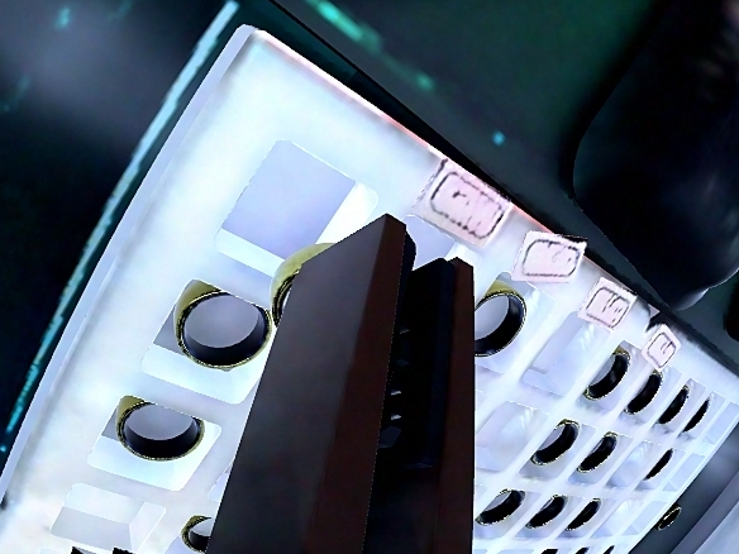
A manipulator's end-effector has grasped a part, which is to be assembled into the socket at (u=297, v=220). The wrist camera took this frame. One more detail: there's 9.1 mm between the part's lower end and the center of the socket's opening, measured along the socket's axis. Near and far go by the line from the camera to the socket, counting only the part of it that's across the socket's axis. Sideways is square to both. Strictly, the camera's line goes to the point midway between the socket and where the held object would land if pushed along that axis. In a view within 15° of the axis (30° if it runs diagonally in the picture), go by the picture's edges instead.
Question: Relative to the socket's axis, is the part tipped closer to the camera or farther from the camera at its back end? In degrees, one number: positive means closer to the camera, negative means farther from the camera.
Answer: -1
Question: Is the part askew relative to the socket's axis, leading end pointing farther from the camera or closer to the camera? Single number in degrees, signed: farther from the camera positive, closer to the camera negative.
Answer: -1
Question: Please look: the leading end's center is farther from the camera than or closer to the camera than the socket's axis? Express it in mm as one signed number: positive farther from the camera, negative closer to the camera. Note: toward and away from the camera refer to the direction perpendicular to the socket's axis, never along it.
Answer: 12
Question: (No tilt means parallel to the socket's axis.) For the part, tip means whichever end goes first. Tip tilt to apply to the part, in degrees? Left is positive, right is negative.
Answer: +10°
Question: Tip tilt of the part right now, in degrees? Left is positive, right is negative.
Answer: -10°
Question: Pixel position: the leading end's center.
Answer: (324, 288)
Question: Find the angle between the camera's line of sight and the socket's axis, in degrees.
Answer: 27°
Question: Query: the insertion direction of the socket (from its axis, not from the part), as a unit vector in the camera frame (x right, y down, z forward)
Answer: [-0.37, -0.30, 0.88]
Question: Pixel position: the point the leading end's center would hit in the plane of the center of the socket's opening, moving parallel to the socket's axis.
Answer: (312, 268)
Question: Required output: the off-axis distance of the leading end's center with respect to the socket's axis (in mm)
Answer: 13 mm
